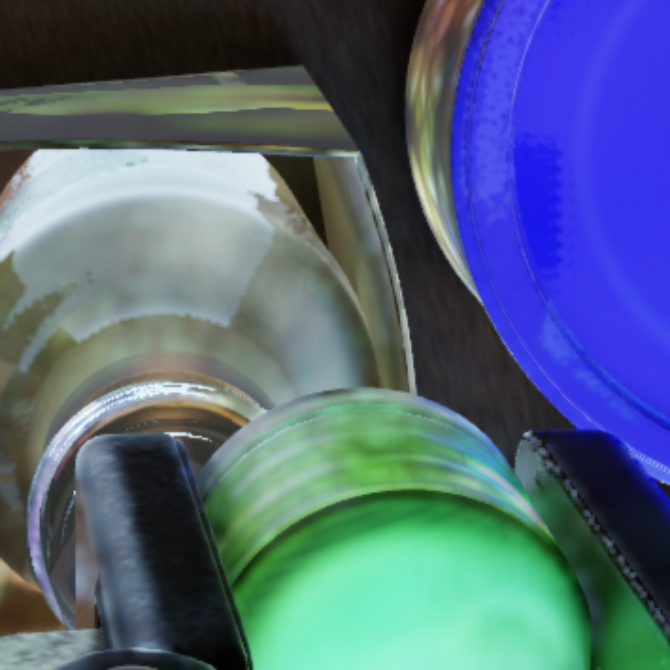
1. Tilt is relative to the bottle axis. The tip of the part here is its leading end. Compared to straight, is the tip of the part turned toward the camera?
Yes

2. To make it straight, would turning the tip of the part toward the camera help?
No

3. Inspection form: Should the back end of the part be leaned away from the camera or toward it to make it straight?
The back end should be leaned 10° toward the camera.

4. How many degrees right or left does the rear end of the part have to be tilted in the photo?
2° left.

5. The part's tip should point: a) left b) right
b

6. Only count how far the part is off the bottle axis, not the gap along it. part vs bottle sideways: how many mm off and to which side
13 mm, right

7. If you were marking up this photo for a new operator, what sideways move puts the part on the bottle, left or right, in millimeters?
Left, 13 mm

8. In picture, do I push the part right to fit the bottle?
No

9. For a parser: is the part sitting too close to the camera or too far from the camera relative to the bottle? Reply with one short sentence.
It is too close to the camera.

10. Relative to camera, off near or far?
Near

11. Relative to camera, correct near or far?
Far
